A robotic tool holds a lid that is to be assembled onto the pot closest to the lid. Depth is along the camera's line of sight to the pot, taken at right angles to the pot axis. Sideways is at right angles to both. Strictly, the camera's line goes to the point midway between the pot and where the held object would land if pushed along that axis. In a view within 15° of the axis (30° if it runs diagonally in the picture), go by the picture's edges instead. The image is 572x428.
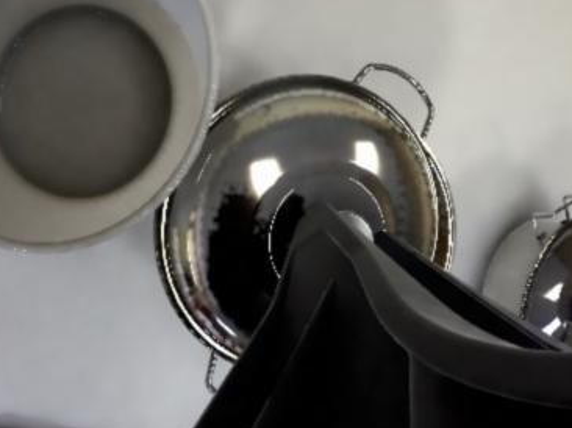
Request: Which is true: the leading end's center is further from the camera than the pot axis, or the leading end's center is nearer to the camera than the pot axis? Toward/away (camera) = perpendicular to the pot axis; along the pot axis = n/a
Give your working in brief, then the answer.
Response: Leading end at [313, 232], pot at [339, 249]
Gap along the axis ≈ 2.8 mm
Pushed straight on, it lands at [310, 230]
Its miss has a component of 34.3 px nearer to the camera
Scale that way ≈ 2.85 px/mm
Offset = 34.3 / 2.85 = 12.0 mm
=> Nearer
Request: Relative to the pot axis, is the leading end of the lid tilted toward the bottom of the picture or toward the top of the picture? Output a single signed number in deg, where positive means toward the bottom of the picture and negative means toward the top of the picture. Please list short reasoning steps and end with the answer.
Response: Leading end at [313, 232]
10 mm back along its center line: [327, 238]
If it were straight, that would be at [327, 238]
The difference has a component of 0.0 px toward the bottom of the picture
At about 3.49 px/mm, that's 0.0 / 3.49 = 0.0 mm
Its back end leans asin(0.0 / 10) = 0° that way
=> 0
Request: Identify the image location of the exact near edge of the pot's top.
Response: [202, 185]
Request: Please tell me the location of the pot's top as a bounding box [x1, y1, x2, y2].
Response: [190, 99, 455, 384]
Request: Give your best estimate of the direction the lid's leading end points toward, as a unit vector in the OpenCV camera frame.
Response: [-0.48, 0.02, 0.88]
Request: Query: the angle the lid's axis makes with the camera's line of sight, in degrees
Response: 25
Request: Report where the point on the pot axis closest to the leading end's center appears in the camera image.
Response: [343, 250]
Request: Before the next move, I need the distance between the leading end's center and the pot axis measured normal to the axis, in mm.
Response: 12.1
